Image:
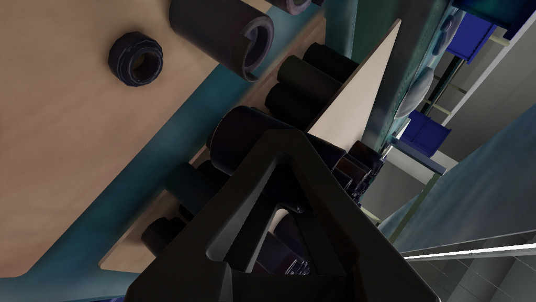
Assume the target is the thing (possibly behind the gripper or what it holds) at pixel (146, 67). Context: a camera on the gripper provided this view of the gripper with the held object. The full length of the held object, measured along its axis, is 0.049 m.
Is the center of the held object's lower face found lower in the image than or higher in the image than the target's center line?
lower

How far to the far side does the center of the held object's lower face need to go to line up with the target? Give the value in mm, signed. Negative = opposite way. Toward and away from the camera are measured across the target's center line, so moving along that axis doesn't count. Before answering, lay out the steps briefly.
Leading end at [231, 137], target at [146, 67]
Gap along the axis ≈ 51.5 mm
Pushed straight on, it lands at [156, 80]
Its miss has a component of 16.8 px to the far side
Scale that way ≈ 1.52 px/mm
Offset = 16.8 / 1.52 = 11.1 mm
=> -11.1

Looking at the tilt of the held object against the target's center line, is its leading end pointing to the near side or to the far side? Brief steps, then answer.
Leading end at [231, 137]
20 mm back along its center line: [268, 155]
If it were straight, that would be at [265, 162]
The difference has a component of 0.9 px to the near side
At about 0.75 px/mm, that's 0.9 / 0.75 = 1.2 mm
Its tail end leans asin(1.2 / 20) = 3° that way, so its leading end points to the far side
=> far side

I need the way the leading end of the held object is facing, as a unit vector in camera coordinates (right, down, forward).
[-0.83, -0.41, 0.38]

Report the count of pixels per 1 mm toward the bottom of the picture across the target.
2.1
